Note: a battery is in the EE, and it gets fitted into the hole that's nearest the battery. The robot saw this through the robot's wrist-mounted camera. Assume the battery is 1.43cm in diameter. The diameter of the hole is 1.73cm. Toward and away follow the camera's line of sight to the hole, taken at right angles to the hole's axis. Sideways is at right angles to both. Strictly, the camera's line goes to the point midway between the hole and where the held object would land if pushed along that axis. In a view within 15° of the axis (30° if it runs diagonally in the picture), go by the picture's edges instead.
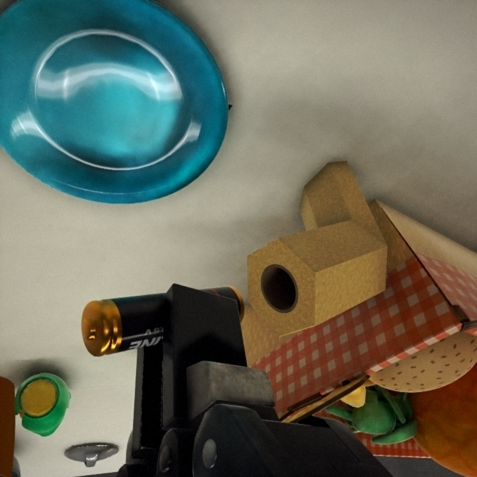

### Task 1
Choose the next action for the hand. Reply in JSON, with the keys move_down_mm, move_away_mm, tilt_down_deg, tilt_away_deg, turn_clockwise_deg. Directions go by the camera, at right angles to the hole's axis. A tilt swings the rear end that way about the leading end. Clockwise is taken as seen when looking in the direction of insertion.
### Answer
{"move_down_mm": 0.0, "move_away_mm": 3.9, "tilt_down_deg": 8, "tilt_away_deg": 5, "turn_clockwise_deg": 0}
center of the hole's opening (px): (278, 288)
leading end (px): (231, 306)
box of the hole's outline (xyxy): [262, 267, 295, 310]
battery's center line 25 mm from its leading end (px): (169, 316)
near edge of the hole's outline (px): (294, 283)
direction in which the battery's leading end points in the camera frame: [0.72, 0.00, 0.70]
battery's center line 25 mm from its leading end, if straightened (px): (169, 329)
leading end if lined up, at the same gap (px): (224, 308)
